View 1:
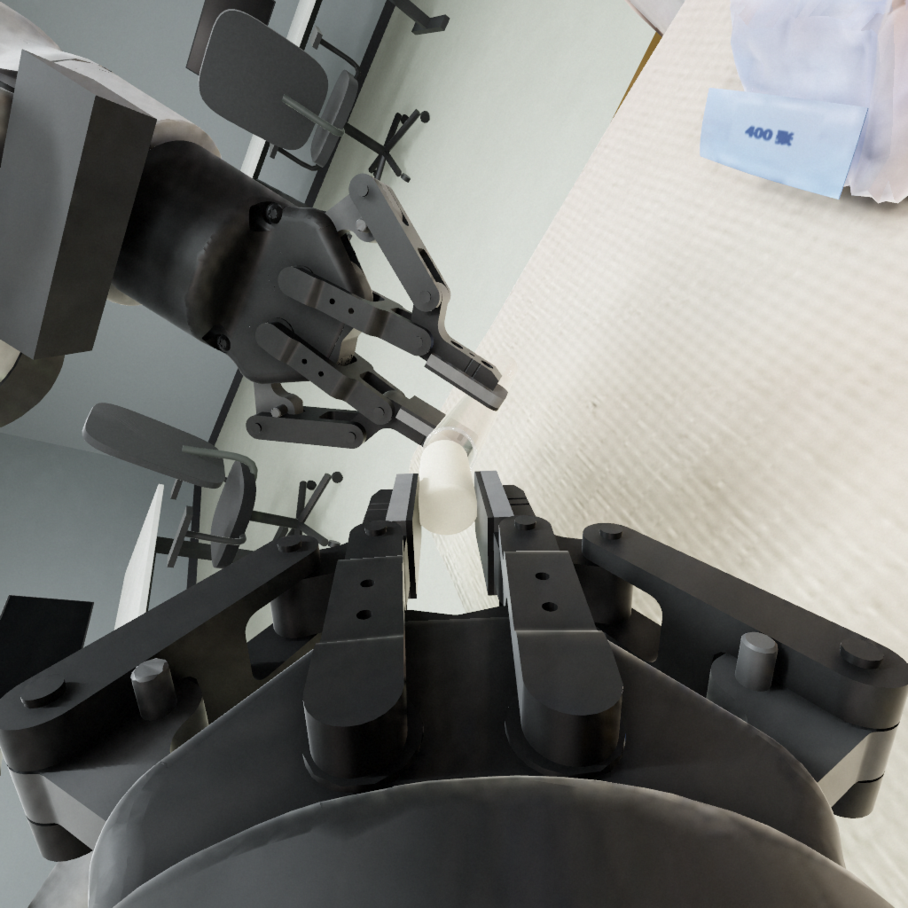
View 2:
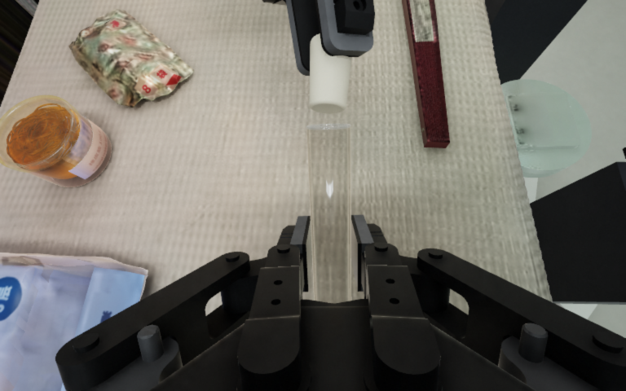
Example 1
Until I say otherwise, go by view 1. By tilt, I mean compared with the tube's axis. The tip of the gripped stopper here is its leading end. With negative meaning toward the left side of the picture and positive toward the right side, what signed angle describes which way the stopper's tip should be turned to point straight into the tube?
+13.2°

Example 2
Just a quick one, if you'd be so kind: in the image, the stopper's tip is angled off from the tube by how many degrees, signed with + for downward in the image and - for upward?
-13.8°

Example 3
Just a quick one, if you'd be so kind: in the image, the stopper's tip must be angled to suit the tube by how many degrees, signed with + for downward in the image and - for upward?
+13.8°
